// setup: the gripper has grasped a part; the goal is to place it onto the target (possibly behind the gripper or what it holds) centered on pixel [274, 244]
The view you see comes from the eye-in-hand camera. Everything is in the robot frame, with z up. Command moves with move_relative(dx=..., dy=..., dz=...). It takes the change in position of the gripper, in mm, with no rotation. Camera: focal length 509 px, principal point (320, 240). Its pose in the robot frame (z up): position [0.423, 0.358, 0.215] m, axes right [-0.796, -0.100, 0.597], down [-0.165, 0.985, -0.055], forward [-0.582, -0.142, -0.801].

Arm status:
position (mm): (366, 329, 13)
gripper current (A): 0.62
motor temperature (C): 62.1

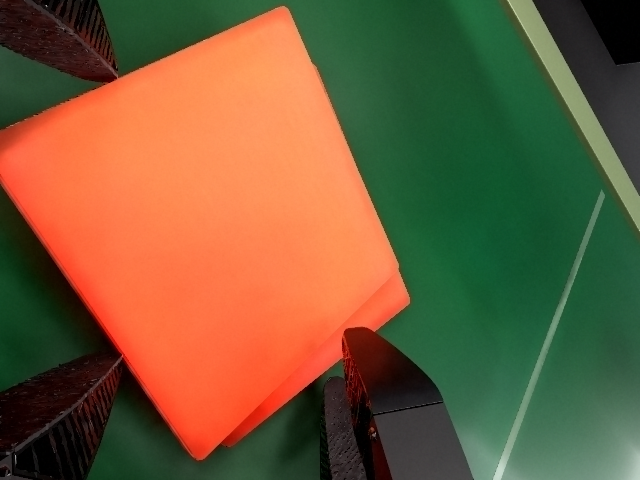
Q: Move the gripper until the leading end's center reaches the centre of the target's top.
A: move_relative(dx=-29, dy=4, dz=-11)
